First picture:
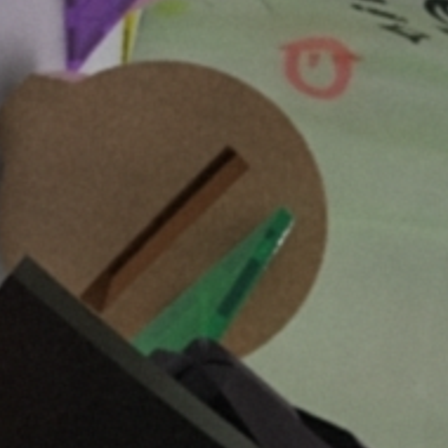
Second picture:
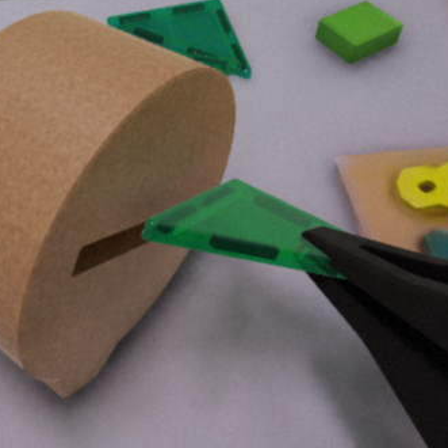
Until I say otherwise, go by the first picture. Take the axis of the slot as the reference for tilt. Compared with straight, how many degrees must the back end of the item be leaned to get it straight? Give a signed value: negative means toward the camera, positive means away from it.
-2.4°
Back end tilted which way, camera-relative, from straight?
Away from the camera.
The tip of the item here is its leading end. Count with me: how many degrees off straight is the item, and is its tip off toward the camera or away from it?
2.4 degrees, toward the camera.
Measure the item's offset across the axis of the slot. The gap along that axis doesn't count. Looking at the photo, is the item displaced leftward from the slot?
No
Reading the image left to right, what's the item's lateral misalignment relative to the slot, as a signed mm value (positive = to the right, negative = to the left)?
+16 mm
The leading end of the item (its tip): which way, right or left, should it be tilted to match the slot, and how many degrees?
Left, 2.2°
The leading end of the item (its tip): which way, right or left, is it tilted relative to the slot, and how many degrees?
Right, 2.2°
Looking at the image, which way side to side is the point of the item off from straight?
Right
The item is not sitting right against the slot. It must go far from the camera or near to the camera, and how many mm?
Near to the camera, by 12 mm.
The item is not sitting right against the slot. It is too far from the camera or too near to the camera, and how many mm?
Too far from the camera, by 12 mm.
